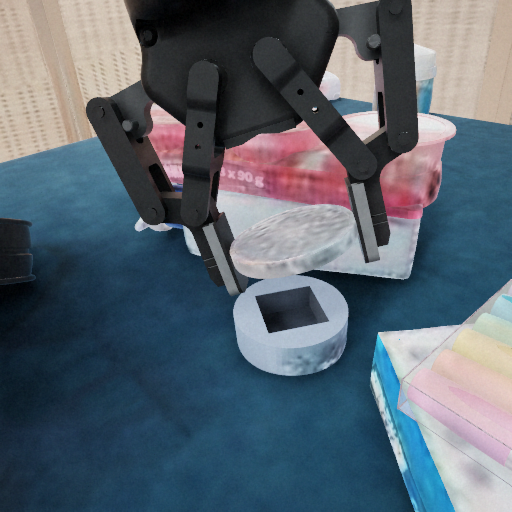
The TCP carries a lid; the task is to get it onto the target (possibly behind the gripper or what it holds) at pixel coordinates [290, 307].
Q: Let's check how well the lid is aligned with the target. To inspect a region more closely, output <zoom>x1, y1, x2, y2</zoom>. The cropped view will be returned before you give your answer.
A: <zoom>200, 150, 430, 380</zoom>
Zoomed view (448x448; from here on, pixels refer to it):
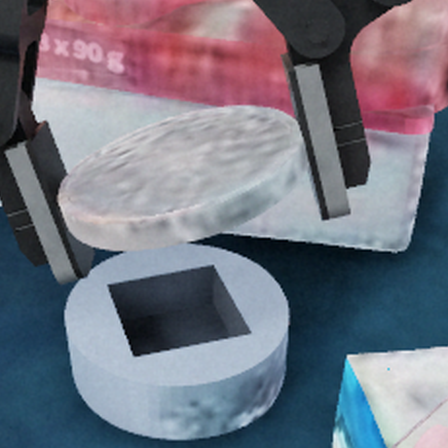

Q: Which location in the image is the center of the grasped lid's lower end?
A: (183, 184)

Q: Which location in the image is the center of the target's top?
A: (175, 307)

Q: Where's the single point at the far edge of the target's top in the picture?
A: (174, 243)

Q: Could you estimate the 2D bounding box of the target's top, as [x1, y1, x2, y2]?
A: [64, 244, 286, 386]

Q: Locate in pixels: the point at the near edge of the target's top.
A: (177, 386)

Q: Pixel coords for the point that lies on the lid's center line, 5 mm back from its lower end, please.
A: (177, 166)

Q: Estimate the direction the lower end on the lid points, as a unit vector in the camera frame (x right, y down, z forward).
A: [0.31, 0.86, 0.40]

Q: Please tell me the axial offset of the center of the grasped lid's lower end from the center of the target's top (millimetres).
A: 37.4

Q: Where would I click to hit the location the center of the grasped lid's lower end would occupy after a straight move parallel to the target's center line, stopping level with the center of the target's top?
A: (186, 305)

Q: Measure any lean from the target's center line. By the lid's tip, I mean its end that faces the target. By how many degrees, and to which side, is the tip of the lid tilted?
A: 14° to the right

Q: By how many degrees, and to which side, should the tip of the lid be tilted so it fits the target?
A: 14° to the left

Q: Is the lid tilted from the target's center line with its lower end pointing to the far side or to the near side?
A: near side

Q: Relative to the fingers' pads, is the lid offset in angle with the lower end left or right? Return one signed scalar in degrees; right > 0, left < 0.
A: 0
